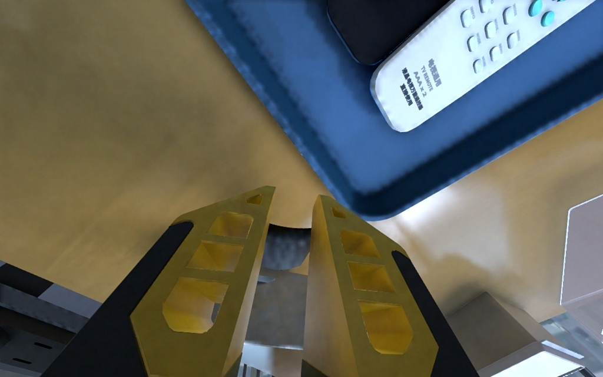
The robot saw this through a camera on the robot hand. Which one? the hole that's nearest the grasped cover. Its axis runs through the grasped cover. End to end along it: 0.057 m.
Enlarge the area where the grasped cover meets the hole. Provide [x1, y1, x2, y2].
[220, 170, 390, 340]
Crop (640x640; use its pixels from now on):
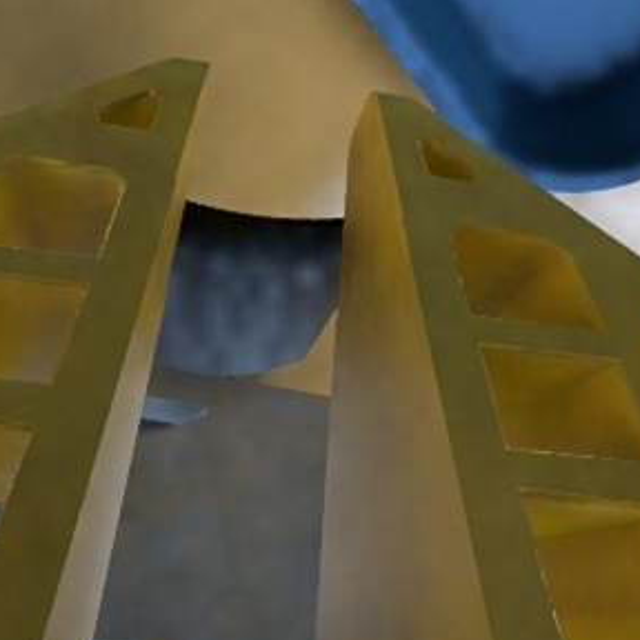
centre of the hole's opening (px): (110, 409)
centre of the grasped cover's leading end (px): (204, 356)
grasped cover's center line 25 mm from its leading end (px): (218, 307)
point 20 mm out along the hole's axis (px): (127, 385)
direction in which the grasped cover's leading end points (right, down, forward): [-0.19, 0.60, 0.78]
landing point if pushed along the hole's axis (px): (182, 380)
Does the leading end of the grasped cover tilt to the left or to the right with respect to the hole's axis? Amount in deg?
9° right
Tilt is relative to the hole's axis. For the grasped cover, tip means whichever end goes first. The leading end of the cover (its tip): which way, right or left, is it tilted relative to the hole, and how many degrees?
Right, 9°
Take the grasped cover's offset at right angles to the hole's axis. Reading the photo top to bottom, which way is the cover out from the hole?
Toward the top
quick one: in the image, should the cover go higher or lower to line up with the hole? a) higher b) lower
b
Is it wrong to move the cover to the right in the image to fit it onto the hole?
Yes
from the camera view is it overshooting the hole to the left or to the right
to the right
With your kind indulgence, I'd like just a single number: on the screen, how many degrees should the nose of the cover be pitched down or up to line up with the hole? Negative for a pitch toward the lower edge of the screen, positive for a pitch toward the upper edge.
+2°
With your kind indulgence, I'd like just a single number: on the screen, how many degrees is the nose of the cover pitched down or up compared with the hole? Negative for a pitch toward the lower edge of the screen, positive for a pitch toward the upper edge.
-2°
